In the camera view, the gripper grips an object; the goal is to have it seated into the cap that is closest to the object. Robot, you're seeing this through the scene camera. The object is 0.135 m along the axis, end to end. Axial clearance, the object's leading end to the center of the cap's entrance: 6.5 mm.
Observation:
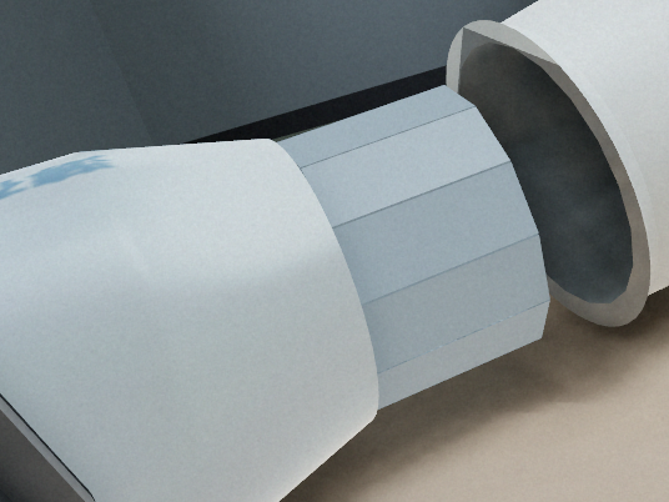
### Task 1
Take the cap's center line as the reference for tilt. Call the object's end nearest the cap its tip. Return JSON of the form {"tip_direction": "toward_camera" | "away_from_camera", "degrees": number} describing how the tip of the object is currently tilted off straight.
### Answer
{"tip_direction": "toward_camera", "degrees": 3}

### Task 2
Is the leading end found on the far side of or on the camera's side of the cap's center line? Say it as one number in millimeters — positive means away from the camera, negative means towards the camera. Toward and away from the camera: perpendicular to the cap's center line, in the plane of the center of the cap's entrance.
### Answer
5.7

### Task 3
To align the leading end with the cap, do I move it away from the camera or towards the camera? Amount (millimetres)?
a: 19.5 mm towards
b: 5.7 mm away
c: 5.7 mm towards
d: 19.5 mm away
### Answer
c

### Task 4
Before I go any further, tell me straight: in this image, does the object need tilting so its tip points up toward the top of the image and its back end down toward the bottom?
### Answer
Yes
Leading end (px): (482,214)
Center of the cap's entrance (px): (540,175)
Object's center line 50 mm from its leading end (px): (62,373)
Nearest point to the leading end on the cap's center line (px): (495,199)
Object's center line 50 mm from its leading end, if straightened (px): (87,429)
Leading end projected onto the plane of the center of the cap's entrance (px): (526,190)
